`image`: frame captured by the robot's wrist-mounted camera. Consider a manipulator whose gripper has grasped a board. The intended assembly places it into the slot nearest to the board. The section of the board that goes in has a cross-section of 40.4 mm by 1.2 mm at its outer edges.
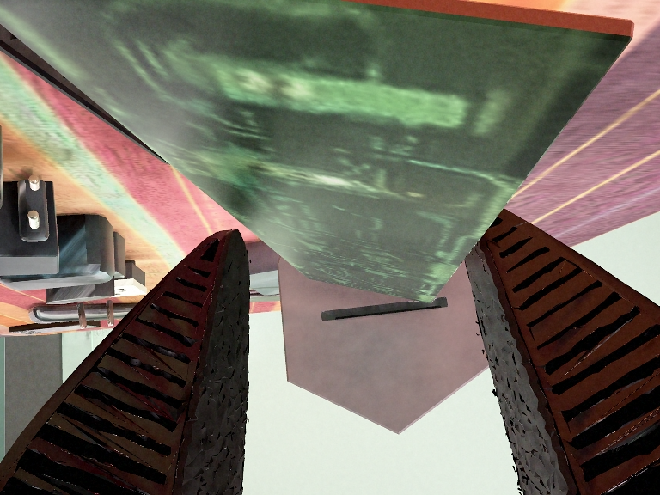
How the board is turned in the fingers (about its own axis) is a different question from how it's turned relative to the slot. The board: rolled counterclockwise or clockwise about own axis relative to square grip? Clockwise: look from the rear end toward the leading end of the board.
Clockwise
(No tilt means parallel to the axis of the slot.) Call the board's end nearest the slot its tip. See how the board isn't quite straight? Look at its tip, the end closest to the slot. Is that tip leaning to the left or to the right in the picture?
Left
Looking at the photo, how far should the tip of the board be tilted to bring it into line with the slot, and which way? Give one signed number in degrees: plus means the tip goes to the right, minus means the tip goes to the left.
2°
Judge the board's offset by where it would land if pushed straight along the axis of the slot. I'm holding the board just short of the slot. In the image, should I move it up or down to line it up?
down
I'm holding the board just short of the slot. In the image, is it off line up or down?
up
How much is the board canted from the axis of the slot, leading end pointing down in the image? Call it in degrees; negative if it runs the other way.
0
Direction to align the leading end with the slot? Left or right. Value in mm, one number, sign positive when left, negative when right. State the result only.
-4.1
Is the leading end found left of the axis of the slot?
Yes
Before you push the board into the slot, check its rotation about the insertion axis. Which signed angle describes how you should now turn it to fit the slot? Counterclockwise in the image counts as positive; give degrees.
+18°
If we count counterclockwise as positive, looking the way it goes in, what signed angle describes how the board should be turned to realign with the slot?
18°
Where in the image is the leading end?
x=368, y=289
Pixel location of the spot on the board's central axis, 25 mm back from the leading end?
x=364, y=279
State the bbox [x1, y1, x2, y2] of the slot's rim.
[320, 296, 447, 321]
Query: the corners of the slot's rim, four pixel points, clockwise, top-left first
x=320, y=311, x=446, y=296, x=447, y=306, x=321, y=321
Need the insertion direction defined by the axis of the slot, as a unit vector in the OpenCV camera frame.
[0.14, 0.18, 0.97]
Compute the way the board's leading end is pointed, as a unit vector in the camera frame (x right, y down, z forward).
[0.12, 0.18, 0.98]
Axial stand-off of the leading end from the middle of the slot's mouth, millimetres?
Unclear from nearly end-on: roughly 0 to 19 mm. A side view would settle it.
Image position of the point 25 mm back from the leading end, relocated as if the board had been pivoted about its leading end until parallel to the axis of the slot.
x=362, y=279
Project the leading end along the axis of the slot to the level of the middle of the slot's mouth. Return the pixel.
x=371, y=292
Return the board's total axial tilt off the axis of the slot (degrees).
2 deg
